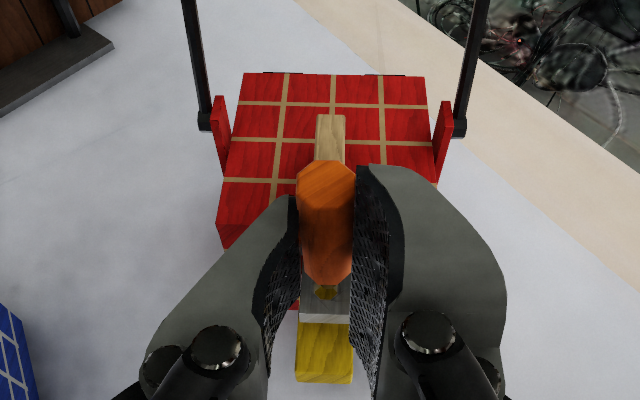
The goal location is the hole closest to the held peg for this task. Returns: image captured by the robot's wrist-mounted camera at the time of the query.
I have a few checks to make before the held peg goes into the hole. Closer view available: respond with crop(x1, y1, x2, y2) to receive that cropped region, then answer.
crop(270, 220, 370, 320)
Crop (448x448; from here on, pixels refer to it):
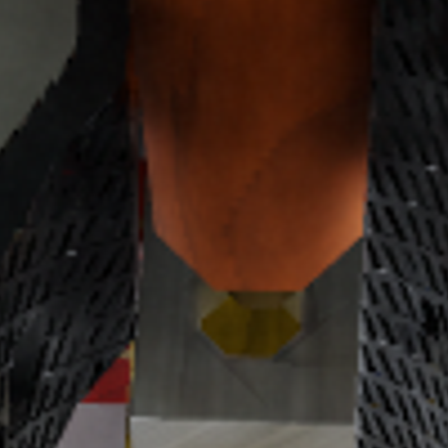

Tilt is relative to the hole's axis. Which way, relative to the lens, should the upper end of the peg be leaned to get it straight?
Away from the lens

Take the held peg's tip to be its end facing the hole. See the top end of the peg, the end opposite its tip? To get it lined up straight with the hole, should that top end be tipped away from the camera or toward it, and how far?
Away from the camera, 5 degrees.

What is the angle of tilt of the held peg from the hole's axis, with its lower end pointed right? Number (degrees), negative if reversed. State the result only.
+1

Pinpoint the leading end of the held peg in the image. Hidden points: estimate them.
[261, 287]

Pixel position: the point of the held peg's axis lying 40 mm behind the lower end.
[255, 17]

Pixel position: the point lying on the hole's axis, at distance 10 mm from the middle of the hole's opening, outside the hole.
[250, 235]

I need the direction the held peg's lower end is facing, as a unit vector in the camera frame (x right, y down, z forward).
[0.02, 0.51, 0.86]

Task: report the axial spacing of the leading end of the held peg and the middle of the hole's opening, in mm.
2.4 mm

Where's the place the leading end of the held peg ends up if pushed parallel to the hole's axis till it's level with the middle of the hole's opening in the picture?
[261, 302]
